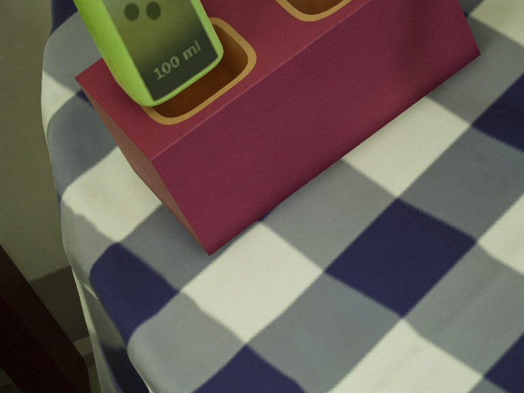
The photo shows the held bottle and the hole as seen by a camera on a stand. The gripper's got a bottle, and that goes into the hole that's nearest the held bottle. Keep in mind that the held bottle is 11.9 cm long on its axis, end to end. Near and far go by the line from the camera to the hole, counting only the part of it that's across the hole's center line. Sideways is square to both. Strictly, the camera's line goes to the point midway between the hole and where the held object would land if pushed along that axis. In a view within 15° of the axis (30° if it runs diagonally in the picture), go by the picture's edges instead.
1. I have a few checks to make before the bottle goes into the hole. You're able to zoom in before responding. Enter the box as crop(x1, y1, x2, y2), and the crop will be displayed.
crop(60, 0, 300, 240)
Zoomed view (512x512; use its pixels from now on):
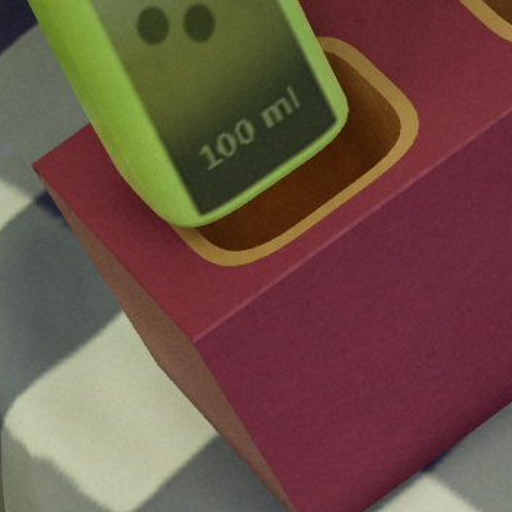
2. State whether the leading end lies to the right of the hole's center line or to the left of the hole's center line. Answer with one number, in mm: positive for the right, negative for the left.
-5.9
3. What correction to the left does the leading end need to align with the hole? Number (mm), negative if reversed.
-5.9
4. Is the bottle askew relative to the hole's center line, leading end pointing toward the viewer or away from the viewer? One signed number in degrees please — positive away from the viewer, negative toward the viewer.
-3
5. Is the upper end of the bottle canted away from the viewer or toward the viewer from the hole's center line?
away
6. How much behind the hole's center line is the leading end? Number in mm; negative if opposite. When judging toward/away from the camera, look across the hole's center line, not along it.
4.7
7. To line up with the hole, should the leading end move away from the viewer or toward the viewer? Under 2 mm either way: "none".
toward
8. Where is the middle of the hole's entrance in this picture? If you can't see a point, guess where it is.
(277, 149)
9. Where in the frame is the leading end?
(233, 139)
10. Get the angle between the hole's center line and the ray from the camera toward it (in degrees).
51
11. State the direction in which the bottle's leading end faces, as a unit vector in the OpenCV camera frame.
[0.36, 0.68, 0.64]
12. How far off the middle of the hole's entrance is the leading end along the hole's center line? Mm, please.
3.1 mm
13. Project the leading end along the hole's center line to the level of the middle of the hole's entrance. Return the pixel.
(240, 151)
